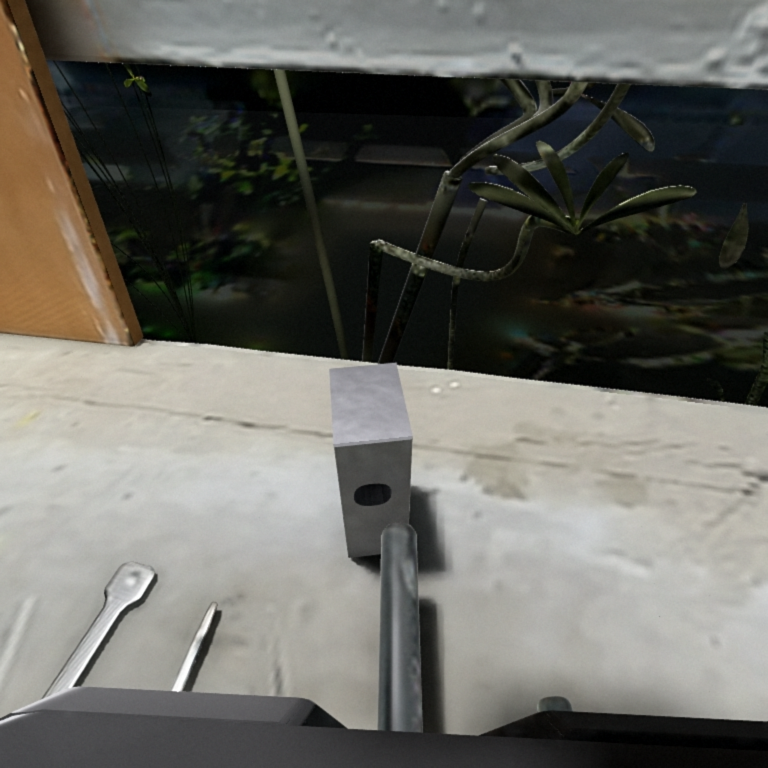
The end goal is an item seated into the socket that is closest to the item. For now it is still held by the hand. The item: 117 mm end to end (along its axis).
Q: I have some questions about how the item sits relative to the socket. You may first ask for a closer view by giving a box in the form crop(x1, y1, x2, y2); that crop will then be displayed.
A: crop(290, 430, 520, 660)
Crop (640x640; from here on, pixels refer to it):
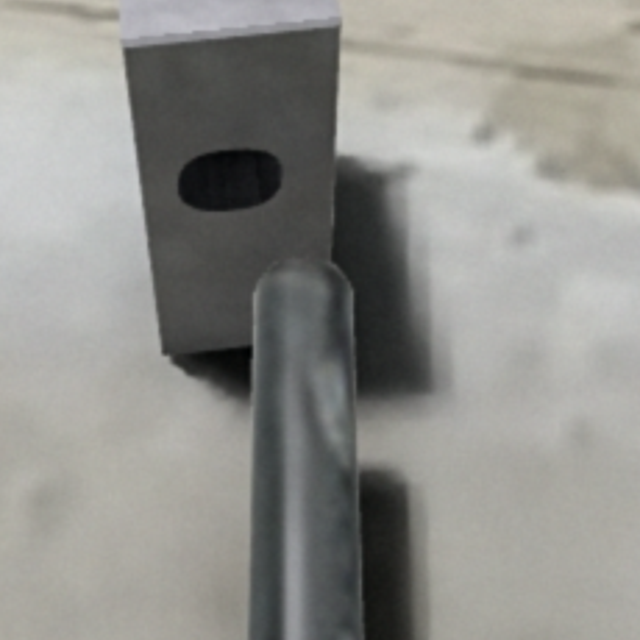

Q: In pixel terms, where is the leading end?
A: (302,271)

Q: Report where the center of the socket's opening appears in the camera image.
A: (230,181)

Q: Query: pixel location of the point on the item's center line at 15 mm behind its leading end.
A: (303,441)

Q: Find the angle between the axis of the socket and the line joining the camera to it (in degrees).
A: 56

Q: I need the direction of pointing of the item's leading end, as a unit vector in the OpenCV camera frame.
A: [0.02, -0.74, 0.67]

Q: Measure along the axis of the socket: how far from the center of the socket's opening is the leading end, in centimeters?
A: 1.0 cm

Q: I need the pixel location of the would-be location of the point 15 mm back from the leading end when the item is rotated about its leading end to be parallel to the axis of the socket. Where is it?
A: (329,433)

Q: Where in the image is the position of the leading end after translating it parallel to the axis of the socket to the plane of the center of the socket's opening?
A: (288,183)

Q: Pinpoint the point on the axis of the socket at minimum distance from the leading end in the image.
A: (241,269)

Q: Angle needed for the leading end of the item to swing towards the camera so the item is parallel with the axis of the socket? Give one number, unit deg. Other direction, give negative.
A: -5

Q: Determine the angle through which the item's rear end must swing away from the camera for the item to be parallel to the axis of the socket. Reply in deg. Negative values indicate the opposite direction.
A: -5

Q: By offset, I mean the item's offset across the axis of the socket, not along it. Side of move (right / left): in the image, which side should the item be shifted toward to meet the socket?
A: Left

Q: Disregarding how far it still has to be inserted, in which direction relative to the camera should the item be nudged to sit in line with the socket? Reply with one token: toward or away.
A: toward

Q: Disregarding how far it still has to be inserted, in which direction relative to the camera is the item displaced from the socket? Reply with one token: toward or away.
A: away

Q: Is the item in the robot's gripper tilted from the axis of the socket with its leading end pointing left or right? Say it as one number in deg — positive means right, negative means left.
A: 8

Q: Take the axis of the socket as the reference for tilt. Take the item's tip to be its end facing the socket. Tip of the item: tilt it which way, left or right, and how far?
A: 8° to the left
